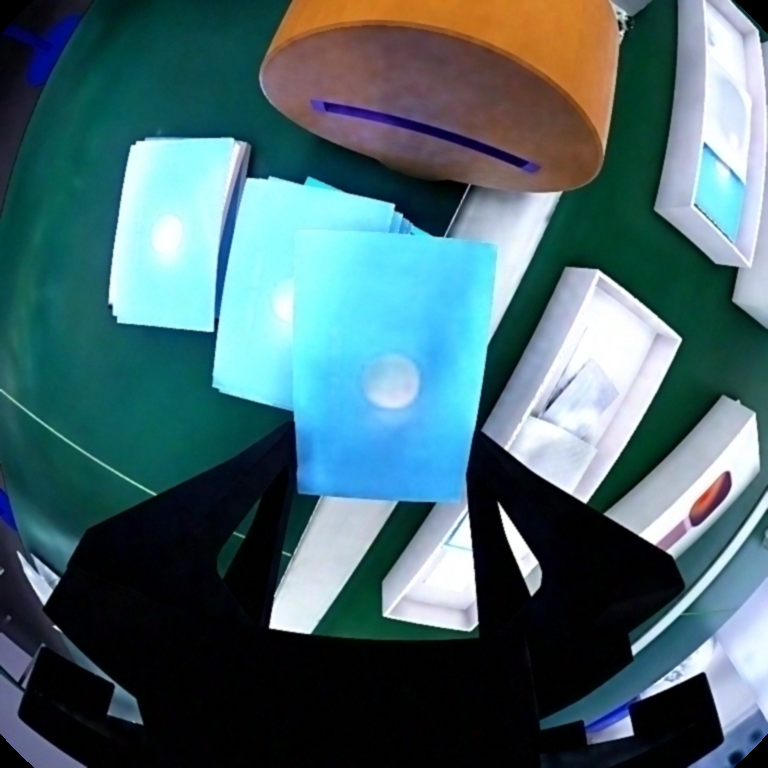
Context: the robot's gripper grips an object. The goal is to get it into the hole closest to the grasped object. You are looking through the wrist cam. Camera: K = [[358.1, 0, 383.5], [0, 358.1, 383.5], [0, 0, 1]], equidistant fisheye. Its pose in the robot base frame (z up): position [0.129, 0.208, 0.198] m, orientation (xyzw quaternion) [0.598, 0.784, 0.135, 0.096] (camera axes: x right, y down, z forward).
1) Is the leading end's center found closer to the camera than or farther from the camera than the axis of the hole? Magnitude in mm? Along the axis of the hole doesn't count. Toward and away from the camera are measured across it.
4.5 mm closer
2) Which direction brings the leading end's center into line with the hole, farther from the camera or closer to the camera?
farther
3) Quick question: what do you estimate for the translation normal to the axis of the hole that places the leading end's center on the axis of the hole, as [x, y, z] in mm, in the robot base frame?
[0.0, -0.3, -4.5]
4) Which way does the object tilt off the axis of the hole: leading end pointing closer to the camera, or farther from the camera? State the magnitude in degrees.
1° farther
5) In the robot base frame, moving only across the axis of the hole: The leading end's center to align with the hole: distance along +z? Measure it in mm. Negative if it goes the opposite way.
-4.5
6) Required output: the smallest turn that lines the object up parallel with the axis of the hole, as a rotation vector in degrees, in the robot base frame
[0, 1, -12]
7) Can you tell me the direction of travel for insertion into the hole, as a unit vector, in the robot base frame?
[-1.00, 0.00, 0.00]
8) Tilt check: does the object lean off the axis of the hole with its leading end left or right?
left
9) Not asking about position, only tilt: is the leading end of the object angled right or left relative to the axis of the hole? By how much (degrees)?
12° left
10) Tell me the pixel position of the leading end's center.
[397, 233]
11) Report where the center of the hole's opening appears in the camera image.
[427, 129]
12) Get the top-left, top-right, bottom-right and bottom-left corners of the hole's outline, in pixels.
[322, 101], [529, 162], [520, 168], [326, 111]
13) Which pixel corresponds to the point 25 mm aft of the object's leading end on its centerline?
[392, 320]
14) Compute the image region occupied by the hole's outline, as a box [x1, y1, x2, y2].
[322, 101, 529, 168]
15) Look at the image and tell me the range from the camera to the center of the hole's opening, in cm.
11.5 cm
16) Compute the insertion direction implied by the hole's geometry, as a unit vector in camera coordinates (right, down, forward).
[0.27, -0.91, -0.31]
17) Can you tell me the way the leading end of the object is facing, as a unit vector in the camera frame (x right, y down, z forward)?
[0.06, -0.95, -0.31]
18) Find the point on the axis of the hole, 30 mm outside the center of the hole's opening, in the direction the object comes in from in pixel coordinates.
[400, 219]
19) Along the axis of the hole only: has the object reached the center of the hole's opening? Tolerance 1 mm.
no
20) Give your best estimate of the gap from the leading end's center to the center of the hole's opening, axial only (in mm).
34.8
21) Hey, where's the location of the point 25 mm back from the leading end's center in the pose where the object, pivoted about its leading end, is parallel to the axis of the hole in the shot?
[374, 317]
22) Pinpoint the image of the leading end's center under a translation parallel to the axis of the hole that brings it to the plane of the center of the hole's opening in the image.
[430, 124]
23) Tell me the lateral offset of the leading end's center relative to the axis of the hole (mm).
4.6
